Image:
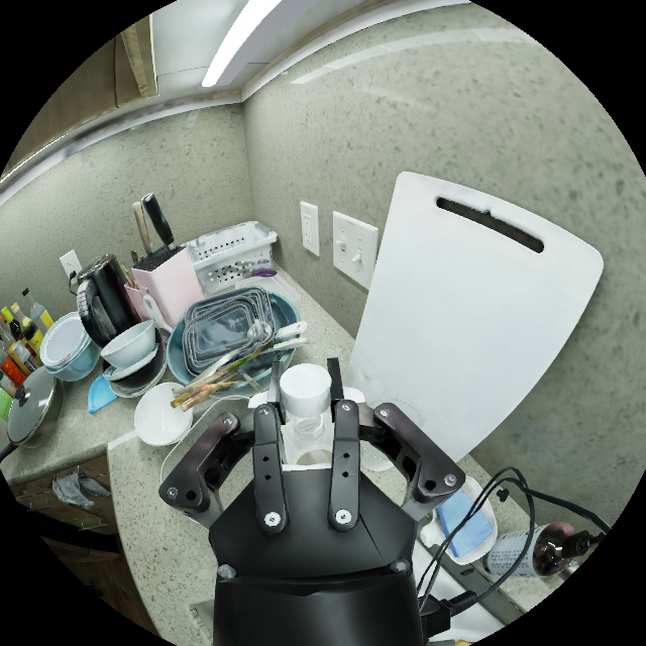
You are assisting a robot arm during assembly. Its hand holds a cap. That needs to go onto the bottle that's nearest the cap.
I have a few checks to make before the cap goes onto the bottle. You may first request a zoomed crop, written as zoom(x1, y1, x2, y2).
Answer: zoom(270, 340, 390, 460)
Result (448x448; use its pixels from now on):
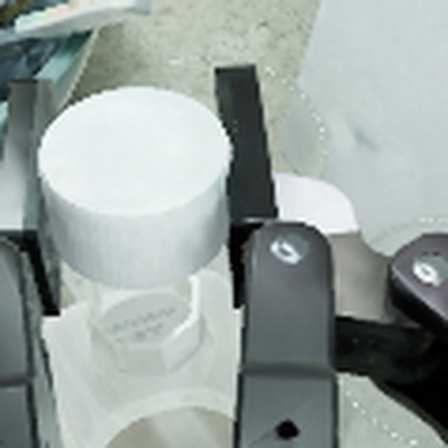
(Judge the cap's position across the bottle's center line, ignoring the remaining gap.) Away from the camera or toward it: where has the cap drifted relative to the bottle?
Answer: Toward it
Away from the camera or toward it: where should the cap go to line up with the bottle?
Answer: Away from it
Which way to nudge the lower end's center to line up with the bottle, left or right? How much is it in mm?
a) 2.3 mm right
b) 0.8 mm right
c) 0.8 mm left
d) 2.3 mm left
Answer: d
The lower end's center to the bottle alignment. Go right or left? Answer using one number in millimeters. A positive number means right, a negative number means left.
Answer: -2.3
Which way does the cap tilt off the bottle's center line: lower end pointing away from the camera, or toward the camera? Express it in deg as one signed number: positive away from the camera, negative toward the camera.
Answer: -12
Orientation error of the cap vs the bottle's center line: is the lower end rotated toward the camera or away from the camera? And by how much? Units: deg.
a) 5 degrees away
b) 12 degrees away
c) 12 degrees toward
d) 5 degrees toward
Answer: c
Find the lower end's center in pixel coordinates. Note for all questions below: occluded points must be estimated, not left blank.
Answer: (140, 219)
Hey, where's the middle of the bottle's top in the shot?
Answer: (141, 297)
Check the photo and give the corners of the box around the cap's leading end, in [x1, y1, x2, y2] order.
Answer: [50, 157, 231, 290]
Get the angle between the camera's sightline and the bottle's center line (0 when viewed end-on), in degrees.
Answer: 26 degrees
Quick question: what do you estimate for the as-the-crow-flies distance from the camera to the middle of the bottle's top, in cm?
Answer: 19.4 cm
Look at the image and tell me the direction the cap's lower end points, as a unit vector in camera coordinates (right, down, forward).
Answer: [0.03, 0.87, 0.50]
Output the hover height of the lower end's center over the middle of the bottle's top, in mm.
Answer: 42.9 mm
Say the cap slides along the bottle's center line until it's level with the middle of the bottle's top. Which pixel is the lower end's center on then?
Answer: (157, 322)
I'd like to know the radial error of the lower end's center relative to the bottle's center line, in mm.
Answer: 6.7 mm
